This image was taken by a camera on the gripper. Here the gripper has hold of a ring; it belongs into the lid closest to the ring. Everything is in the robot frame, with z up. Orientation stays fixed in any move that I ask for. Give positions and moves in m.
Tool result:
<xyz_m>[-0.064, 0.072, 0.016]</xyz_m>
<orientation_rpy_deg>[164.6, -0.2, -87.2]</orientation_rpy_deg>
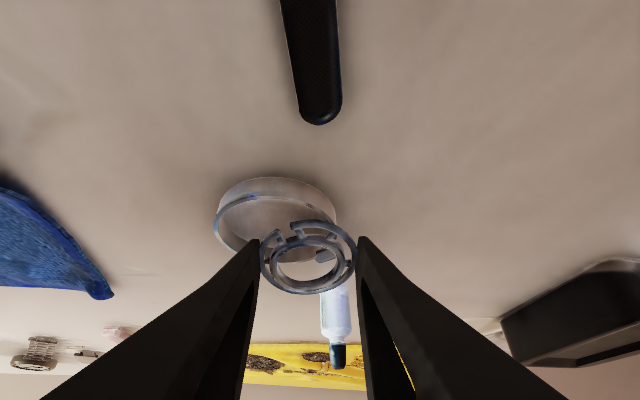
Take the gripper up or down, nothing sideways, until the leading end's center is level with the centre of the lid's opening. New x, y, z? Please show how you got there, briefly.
Now at [-0.064, 0.072, 0.016]
Move by [0.000, 0.000, -0.007]
x: -0.064 + 0.000 = -0.064
y: 0.072 + 0.000 = 0.072
z: 0.016 - 0.007 = 0.009
Answer: [-0.064, 0.072, 0.009]
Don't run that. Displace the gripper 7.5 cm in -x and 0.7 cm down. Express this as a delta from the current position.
[-0.075, 0.000, -0.007]
